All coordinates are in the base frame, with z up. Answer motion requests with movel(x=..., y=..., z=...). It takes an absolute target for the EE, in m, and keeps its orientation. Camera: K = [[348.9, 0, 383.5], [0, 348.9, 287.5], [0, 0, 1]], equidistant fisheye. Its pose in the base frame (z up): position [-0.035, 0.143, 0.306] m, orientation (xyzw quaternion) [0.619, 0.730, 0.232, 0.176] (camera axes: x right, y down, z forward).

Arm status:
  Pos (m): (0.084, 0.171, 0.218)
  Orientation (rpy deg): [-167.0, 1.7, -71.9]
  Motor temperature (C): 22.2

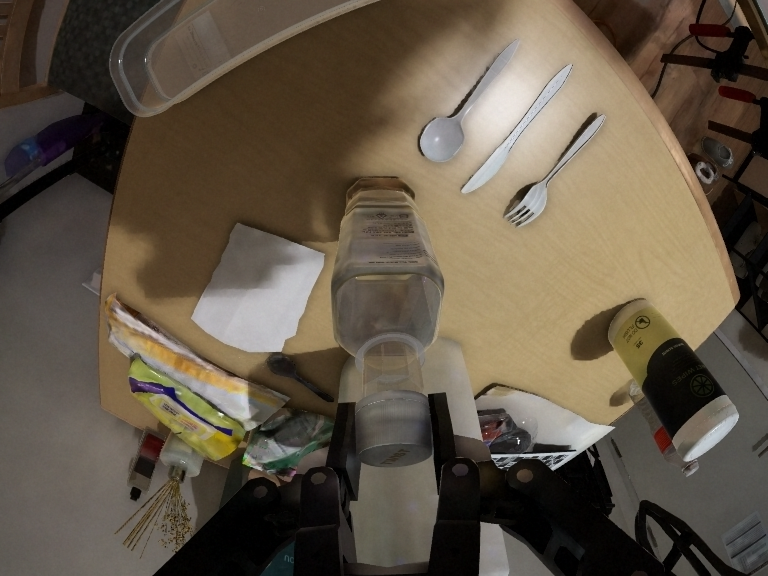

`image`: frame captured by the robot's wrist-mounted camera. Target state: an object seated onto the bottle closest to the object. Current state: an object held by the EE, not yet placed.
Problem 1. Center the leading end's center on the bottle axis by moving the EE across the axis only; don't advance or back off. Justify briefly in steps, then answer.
Now at (0.084, 0.171, 0.218)
Move by (-0.003, -0.001, 0.000)
x: 0.084 - 0.003 = 0.081
y: 0.171 - 0.001 = 0.170
z: 0.218 + 0.000 = 0.218
Answer: movel(x=0.081, y=0.170, z=0.218)
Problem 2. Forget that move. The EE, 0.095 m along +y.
movel(x=0.084, y=0.266, z=0.218)
